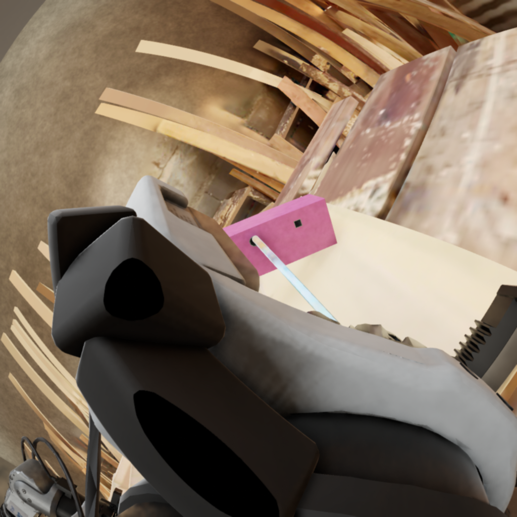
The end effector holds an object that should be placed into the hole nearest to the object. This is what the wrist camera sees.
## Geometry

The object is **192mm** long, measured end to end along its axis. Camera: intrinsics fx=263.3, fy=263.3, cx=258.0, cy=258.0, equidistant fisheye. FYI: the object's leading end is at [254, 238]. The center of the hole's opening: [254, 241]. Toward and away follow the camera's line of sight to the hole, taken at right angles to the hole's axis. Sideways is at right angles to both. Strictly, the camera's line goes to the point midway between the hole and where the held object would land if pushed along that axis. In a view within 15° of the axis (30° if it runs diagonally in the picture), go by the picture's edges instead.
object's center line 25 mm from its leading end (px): [264, 248]
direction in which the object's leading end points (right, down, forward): [-0.34, -0.42, 0.84]
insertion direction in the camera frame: [-0.17, -0.32, 0.93]
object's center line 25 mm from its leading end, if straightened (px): [258, 245]
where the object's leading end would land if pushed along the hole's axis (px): [254, 237]
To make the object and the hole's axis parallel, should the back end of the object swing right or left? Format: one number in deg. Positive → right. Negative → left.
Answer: -6
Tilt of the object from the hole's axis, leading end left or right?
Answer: left
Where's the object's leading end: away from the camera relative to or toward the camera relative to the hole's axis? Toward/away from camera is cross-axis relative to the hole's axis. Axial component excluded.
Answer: toward
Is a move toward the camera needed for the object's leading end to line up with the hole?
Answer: no
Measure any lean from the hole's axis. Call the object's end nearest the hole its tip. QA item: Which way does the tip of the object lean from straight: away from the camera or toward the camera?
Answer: The tip leans 11° toward the camera.
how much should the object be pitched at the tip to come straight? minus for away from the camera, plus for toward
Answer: -11°
